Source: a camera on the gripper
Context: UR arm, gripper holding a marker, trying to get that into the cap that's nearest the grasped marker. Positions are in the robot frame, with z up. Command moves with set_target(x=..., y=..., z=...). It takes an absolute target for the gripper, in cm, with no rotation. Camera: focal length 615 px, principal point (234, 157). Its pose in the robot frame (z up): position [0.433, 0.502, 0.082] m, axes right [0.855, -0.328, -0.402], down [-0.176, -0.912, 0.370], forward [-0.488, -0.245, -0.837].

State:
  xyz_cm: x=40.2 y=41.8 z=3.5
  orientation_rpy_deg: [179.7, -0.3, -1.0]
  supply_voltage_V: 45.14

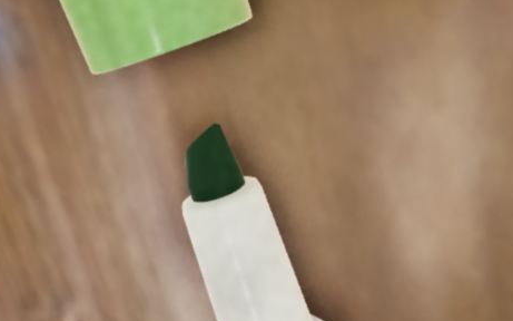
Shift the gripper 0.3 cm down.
set_target(x=40.2, y=41.8, z=3.2)
